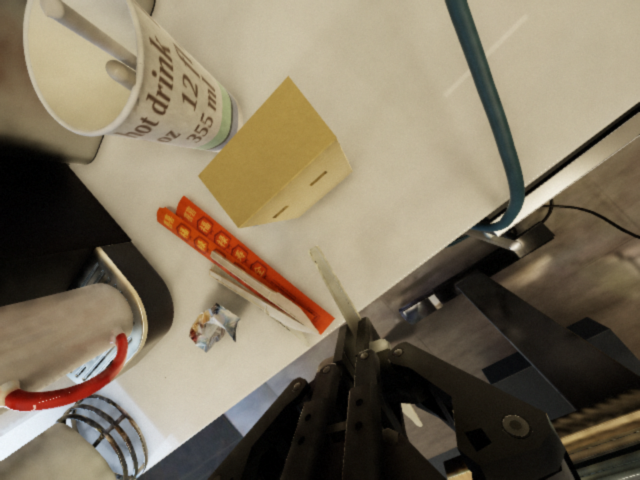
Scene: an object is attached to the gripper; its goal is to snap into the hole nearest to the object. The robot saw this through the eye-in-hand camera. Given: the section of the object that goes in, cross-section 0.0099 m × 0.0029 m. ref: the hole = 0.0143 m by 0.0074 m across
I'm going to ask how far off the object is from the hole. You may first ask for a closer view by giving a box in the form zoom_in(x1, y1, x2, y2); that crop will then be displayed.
zoom_in(240, 170, 350, 280)
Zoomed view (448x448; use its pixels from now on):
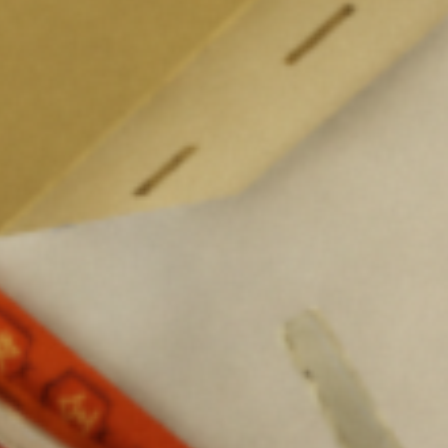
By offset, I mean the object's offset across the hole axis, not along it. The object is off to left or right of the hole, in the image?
Right
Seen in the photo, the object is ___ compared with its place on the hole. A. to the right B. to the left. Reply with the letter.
A
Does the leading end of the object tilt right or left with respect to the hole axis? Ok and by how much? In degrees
8° right
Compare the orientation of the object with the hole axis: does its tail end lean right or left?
left
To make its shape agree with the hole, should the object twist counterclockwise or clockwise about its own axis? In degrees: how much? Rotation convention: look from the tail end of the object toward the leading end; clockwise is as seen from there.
Can't tell exactly from this view: probably between 16° clockwise and 19° counterclockwise. I'd look again from closer, or from another side.
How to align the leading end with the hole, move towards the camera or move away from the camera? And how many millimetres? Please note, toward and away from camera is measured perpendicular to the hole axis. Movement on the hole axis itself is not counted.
Hard to tell from this view: probably between 11.0 mm towards and 2.0 mm away. I'd look again from closer, or from another side.
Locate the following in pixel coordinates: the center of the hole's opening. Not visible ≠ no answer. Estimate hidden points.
(165, 171)
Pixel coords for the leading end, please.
(294, 317)
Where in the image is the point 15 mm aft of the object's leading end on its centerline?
(336, 389)
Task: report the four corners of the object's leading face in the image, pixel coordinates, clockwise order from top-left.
(271, 330), (277, 327), (318, 303), (313, 306)
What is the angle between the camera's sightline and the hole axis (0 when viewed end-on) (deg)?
77
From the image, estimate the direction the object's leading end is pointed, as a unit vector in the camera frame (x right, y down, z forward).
[-0.50, -0.87, 0.01]
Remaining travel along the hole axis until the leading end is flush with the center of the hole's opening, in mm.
34.1 mm
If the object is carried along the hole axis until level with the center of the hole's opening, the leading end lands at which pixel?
(178, 167)
